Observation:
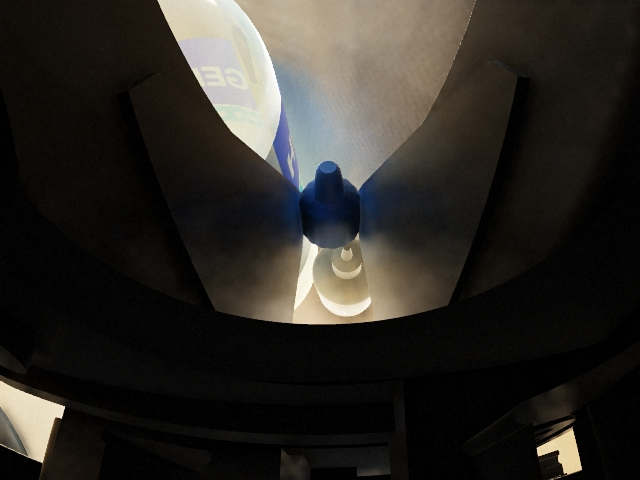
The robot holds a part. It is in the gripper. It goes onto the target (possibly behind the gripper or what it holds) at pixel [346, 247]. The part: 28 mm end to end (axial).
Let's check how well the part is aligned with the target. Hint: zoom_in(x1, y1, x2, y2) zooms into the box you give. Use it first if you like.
zoom_in(270, 170, 390, 290)
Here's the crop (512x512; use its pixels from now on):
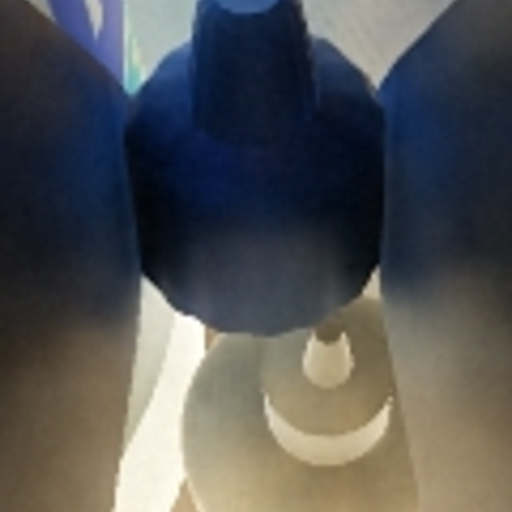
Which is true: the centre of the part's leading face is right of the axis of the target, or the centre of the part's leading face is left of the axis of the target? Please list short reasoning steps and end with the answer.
Lower end at x=260, y=222, target at x=328, y=329
Gap along the axis ≈ 26.7 mm
Pushed straight on, it lands at x=272, y=334
Its miss has a component of 55.5 px left
Scale that way ≈ 10.42 px/mm
Offset = 55.5 / 10.42 = 5.3 mm
Answer: Left
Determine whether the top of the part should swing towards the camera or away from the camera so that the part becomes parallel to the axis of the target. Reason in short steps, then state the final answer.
If it were straight, the part would be seen about 24° from end-on
It's seen about 32° from end-on
Its top leans 32 - 24 = 8° away from the camera, so its lower end points towards the camera
Answer: Towards
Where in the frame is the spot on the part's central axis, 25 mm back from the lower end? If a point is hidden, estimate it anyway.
x=249, y=17
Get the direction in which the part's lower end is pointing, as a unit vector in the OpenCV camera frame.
[0.06, 0.48, 0.88]
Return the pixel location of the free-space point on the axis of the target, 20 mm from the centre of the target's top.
x=328, y=249
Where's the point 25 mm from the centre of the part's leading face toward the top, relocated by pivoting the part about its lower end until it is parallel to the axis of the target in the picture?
x=241, y=62
